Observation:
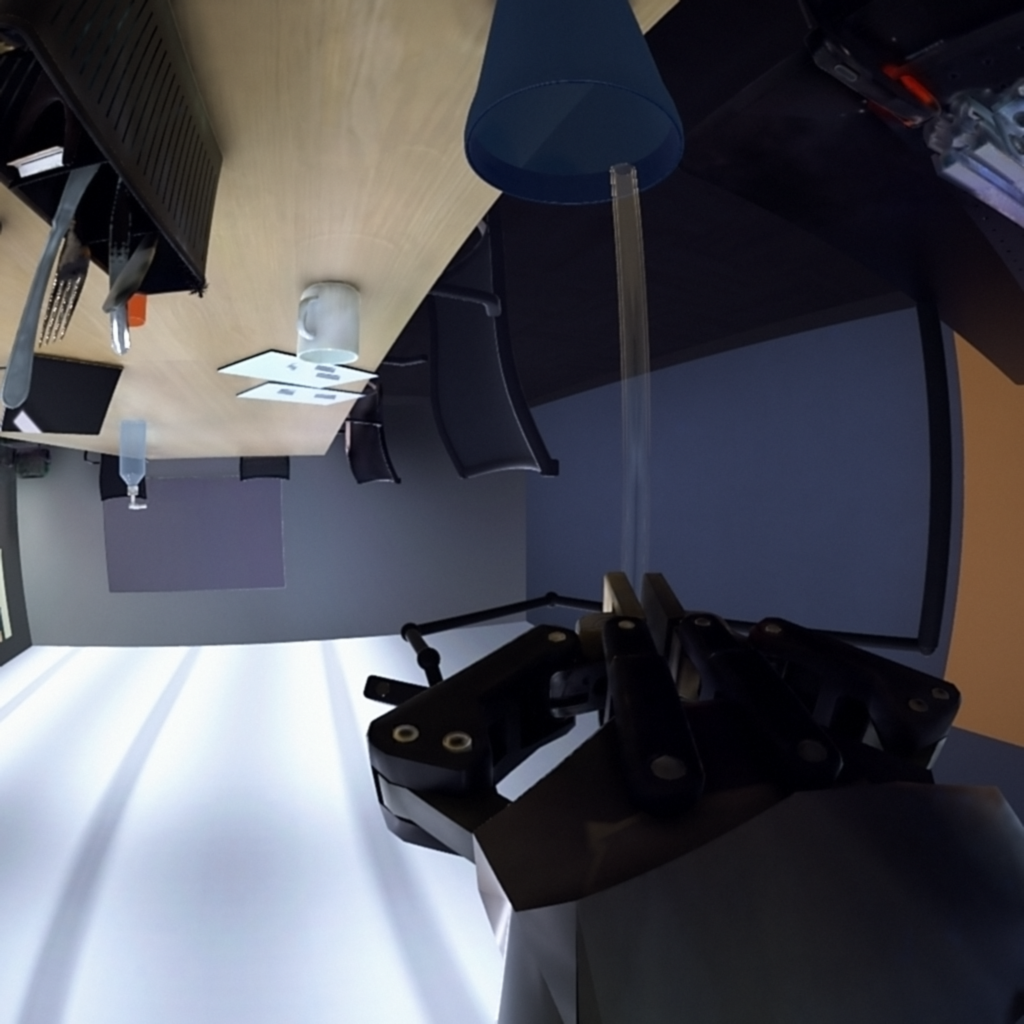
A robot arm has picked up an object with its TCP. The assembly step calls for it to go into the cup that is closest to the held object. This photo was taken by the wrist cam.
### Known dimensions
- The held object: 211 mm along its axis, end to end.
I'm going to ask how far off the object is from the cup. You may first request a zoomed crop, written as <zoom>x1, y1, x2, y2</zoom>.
<zoom>360, 0, 900, 540</zoom>
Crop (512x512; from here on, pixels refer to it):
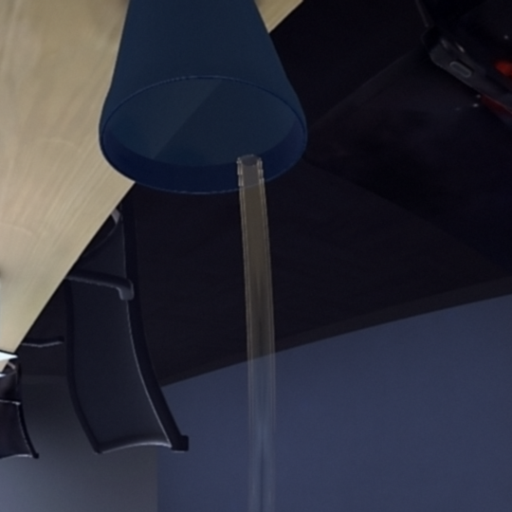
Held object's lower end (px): (249, 160)
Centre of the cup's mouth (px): (203, 144)
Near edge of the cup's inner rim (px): (191, 78)
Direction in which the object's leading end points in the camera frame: [0.00, -1.00, -0.07]
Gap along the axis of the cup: 11 mm
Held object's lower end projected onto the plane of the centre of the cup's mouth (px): (246, 140)

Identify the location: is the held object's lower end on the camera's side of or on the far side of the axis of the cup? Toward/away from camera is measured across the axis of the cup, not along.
Camera's side

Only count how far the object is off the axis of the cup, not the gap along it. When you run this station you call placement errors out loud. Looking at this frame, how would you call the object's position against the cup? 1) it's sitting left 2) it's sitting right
2

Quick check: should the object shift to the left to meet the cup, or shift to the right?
It should shift to the left.

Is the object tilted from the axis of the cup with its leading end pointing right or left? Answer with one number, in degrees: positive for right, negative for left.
1
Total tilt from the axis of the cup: 1 degree
